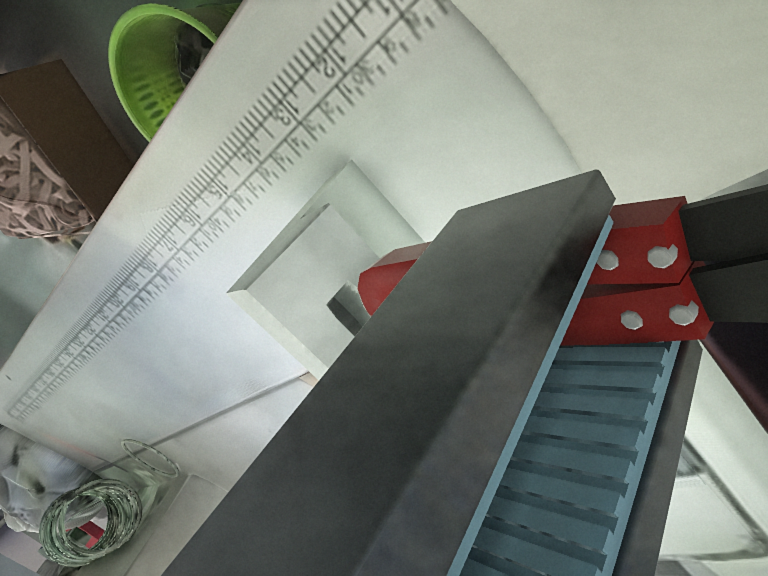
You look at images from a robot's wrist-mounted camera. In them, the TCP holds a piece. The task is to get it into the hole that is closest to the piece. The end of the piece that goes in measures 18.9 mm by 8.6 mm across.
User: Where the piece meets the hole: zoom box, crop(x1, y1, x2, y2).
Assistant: crop(220, 50, 670, 500)
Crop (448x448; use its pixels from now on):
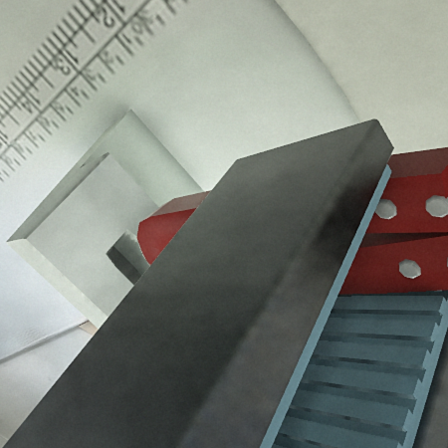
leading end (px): (155, 248)
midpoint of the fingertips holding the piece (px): (345, 244)
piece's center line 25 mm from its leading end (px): (233, 240)
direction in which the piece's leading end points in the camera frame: [-0.60, 0.07, 0.80]
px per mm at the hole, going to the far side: 3.7
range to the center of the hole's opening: 12.9 cm
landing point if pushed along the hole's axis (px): (136, 249)
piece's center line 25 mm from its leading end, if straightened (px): (213, 244)

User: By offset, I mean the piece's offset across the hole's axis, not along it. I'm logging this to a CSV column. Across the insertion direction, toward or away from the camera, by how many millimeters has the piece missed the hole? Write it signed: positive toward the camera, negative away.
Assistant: 2.0

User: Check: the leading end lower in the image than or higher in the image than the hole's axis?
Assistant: higher

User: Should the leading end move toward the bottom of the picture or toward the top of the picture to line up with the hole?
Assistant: down

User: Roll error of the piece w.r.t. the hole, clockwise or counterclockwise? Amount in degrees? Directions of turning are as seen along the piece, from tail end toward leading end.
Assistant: 13° clockwise

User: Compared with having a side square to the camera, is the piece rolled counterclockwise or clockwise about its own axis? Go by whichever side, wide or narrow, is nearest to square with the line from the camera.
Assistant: counterclockwise

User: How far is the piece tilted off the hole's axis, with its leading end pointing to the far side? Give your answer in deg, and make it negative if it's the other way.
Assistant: -11
